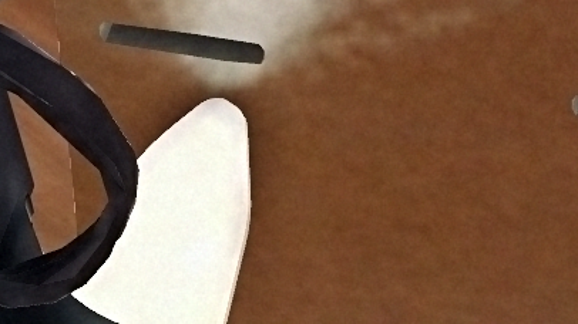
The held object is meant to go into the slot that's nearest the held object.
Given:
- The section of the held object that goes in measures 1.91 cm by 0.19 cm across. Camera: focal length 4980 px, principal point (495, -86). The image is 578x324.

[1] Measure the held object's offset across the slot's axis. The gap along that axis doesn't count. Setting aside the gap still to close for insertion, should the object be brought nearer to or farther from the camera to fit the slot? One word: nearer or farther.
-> nearer
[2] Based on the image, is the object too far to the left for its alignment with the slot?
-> No
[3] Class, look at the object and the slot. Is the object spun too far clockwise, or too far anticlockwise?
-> anticlockwise
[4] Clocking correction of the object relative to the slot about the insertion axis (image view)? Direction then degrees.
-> CW 21.4 deg
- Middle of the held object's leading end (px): (218, 99)
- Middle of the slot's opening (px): (181, 43)
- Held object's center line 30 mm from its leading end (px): (151, 273)
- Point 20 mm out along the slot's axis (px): (138, 157)
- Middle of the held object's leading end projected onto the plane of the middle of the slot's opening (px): (222, 89)
